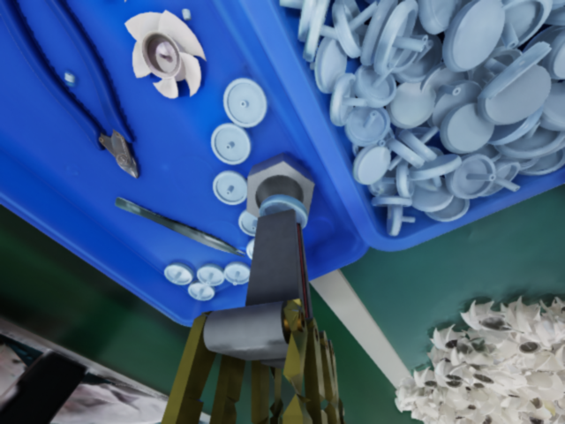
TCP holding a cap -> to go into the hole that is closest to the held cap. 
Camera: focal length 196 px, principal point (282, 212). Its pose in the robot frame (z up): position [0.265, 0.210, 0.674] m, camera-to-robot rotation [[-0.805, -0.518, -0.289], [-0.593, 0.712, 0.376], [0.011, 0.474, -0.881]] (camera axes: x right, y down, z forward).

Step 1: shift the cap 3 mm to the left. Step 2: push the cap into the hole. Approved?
No. Tilt the cap's rear end 14 degrees to the right and 21 degrees nearer to the camera, pivoting on its leading end. Then make that move, and guide it straight in.

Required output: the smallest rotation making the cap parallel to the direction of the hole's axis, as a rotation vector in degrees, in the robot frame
[25, 1, 0]

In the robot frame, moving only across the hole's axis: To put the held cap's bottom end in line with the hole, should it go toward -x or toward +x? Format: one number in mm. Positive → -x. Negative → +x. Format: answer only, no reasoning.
-2

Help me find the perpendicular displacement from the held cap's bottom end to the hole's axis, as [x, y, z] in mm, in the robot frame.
[1.8, 3.3, 0.0]

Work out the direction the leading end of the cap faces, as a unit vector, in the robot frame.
[0.02, -0.42, -0.91]

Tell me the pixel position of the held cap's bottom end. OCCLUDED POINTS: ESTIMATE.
(284, 211)

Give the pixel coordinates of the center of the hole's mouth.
(279, 198)

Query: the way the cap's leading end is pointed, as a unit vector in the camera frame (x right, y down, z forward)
[0.22, -0.74, 0.64]

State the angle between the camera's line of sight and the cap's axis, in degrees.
50

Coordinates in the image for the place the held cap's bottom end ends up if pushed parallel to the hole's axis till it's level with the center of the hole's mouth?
(283, 196)
